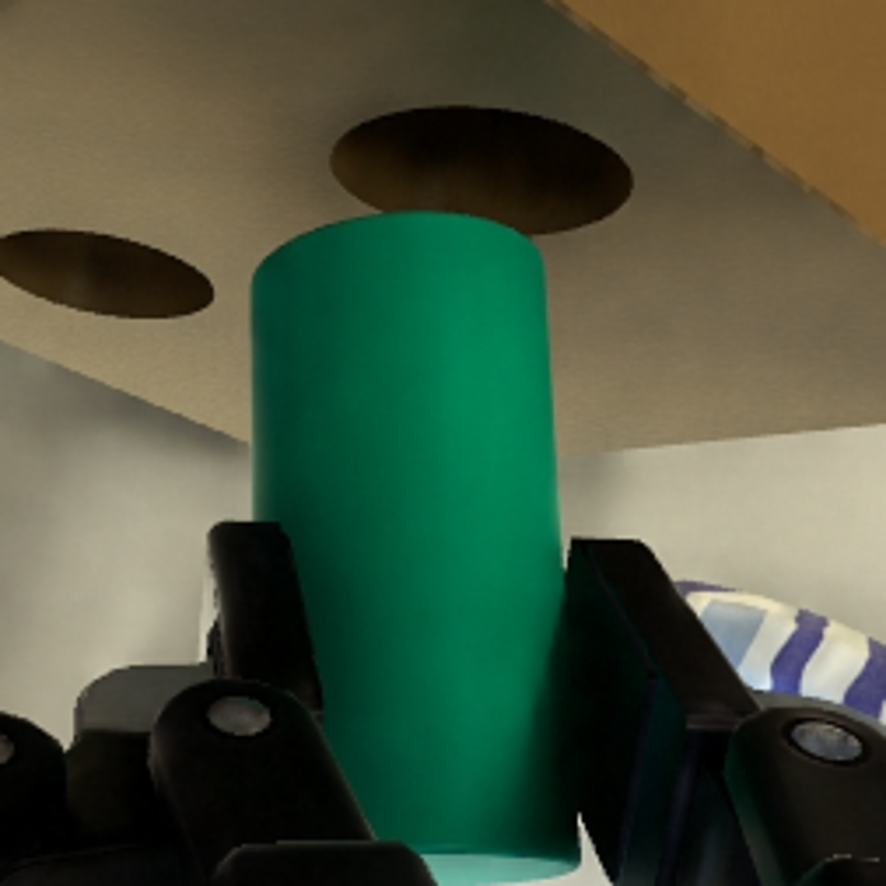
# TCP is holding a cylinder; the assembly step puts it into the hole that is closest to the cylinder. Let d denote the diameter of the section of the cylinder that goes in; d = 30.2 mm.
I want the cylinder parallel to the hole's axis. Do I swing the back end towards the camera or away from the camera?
away
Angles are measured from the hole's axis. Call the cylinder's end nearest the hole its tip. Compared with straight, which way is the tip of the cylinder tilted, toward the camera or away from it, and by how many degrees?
Away from the camera, 4.2°
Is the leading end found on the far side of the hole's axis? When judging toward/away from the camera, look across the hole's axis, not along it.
no
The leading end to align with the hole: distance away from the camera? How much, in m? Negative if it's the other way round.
0.003
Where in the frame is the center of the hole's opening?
(478, 176)
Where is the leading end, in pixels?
(394, 276)
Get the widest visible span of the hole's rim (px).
303 px
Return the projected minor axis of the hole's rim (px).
128 px
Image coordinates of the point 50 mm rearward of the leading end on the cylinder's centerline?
(415, 752)
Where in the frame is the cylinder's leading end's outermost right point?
(543, 269)
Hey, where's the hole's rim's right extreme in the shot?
(631, 193)
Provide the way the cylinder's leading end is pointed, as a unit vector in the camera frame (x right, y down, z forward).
[0.01, -0.96, 0.29]
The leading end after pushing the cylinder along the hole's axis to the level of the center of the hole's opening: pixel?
(413, 155)
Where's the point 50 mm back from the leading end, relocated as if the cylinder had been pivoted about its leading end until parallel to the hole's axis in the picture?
(319, 750)
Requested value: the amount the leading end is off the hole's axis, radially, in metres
0.008 m
